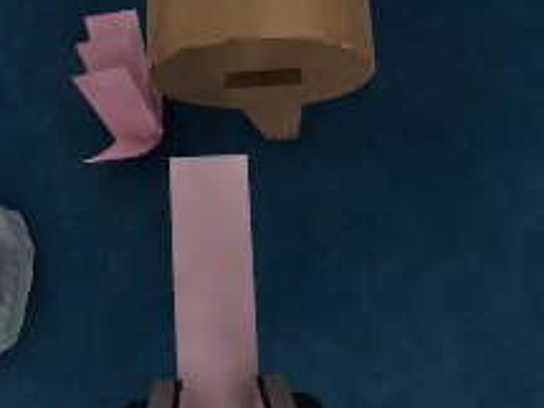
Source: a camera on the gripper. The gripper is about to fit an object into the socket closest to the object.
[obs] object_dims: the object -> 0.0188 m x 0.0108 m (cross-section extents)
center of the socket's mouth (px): (261, 78)
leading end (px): (208, 161)
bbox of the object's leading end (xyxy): [169, 154, 246, 169]
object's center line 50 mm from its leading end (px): (217, 363)
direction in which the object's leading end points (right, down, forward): [-0.05, -0.98, 0.19]
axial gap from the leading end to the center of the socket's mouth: 25.7 mm
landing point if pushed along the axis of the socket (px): (206, 65)
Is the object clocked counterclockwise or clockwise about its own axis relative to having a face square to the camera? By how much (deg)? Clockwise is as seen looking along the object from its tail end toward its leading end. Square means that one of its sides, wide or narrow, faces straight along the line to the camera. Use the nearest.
counterclockwise, 0.3°
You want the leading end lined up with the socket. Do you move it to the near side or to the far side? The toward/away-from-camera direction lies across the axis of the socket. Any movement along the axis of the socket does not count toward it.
far side
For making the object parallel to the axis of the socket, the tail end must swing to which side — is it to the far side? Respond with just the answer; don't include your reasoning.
yes
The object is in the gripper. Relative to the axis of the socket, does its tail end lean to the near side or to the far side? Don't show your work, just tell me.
near side
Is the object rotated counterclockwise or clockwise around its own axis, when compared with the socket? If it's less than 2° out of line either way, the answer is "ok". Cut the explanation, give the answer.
clockwise
